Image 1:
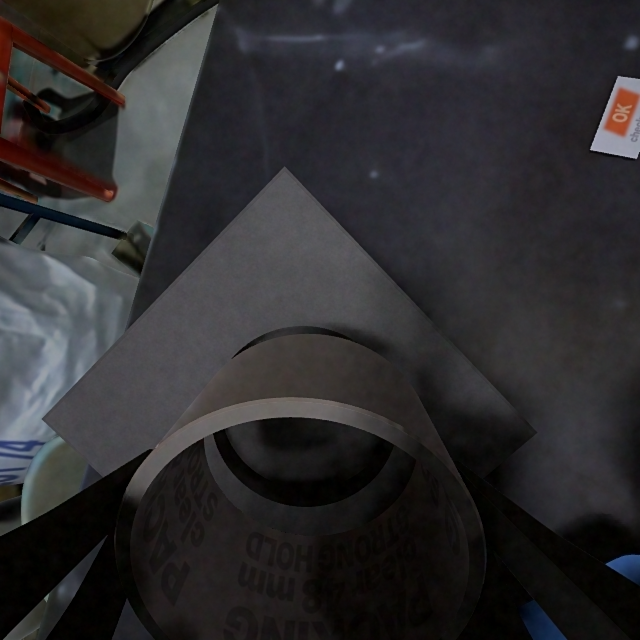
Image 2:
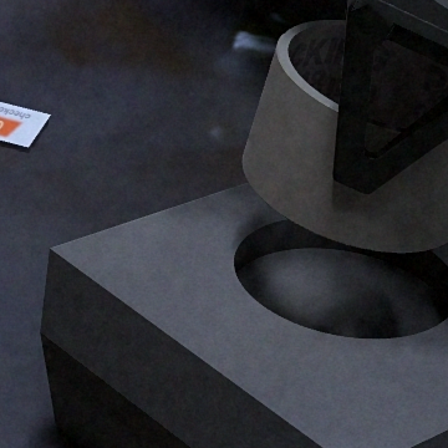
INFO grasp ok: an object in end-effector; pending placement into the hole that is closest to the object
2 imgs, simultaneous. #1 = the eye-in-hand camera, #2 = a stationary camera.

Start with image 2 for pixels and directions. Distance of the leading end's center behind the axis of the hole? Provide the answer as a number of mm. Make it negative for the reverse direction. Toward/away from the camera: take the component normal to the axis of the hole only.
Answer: 4.5
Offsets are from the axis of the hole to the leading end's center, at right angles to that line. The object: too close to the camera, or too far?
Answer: Too far
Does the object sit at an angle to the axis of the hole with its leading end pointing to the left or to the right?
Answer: Left
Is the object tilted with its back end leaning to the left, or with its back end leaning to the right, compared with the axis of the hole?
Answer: Right
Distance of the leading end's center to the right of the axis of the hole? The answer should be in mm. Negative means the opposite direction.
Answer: -3.9
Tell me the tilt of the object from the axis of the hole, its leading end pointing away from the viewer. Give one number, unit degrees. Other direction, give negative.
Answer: -1
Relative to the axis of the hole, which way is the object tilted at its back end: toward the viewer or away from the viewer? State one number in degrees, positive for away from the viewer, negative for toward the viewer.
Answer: 1
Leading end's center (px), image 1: (310, 447)
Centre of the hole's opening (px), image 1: (303, 419)
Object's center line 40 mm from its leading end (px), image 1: (300, 540)
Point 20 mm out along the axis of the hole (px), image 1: (299, 438)
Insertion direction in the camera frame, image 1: [0.03, -0.11, 0.99]
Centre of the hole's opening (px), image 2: (346, 275)
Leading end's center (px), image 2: (352, 189)
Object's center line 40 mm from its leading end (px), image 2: (383, 96)
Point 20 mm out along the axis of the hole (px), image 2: (355, 229)
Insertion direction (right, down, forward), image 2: [-0.17, 0.86, 0.49]
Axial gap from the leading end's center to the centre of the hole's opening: 33.9 mm
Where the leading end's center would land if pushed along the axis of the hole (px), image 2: (337, 267)
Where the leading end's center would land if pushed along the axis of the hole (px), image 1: (314, 412)
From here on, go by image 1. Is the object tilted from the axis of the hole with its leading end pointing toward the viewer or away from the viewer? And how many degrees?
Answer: Toward, 7°
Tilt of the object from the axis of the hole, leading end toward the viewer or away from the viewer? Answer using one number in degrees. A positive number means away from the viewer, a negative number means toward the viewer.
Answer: -7
